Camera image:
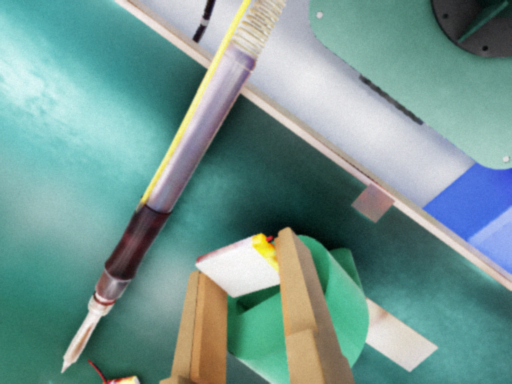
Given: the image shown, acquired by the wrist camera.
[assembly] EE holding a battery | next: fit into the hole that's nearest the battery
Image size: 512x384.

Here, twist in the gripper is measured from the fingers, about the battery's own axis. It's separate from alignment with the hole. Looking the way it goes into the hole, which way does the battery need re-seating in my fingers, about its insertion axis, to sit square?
Counterclockwise
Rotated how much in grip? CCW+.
-7°
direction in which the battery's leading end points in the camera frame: [0.55, 0.71, 0.44]
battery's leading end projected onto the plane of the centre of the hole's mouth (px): (268, 289)
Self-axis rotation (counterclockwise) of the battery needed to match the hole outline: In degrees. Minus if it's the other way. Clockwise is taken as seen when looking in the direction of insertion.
14
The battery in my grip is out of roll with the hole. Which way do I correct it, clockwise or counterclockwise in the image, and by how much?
Counterclockwise, by 14°.
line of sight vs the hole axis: 52°
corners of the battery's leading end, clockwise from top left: (234, 290), (299, 270), (298, 280), (232, 300)
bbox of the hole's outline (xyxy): [236, 262, 306, 315]
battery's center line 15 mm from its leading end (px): (240, 259)
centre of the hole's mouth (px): (269, 289)
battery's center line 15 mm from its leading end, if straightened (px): (237, 260)
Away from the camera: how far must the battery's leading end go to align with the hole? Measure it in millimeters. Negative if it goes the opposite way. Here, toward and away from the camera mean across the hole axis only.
-0.1
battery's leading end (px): (264, 285)
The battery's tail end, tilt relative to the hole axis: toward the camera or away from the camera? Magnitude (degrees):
1° toward
